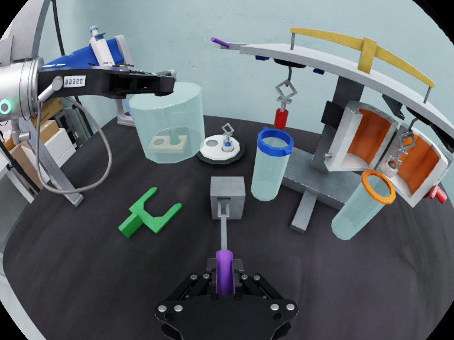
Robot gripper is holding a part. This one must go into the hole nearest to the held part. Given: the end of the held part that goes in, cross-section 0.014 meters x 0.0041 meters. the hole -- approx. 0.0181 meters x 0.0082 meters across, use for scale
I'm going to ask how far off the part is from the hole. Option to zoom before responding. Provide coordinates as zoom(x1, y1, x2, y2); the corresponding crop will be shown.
zoom(170, 170, 270, 270)
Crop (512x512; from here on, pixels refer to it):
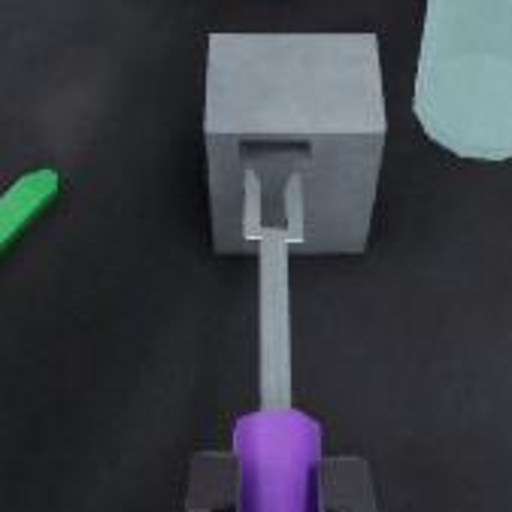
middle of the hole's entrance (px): (275, 150)
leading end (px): (271, 175)
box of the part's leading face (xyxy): [242, 167, 301, 183]
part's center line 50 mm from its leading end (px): (274, 347)
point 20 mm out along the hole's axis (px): (275, 218)
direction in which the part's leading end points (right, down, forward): [-0.02, -0.59, 0.81]
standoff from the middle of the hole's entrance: 6.7 mm
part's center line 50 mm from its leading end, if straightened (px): (273, 362)
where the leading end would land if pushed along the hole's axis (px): (271, 153)

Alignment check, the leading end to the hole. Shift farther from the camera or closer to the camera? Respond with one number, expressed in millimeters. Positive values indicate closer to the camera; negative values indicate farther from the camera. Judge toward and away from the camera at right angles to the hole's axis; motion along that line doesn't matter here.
1.3

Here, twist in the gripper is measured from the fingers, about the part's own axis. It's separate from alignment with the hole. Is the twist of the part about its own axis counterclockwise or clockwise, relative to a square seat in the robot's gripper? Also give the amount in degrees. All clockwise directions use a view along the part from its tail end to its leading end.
clockwise, 6°

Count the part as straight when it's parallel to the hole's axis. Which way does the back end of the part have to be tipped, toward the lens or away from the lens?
Away from the lens

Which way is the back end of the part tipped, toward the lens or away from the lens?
Toward the lens

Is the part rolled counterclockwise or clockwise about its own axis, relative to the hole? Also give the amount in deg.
clockwise, 8°

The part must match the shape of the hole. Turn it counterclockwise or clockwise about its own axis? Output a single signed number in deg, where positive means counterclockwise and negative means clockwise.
8

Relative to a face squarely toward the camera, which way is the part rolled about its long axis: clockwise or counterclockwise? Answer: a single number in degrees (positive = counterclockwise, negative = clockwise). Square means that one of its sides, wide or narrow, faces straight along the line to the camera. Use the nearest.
-8
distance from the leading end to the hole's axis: 1.6 mm
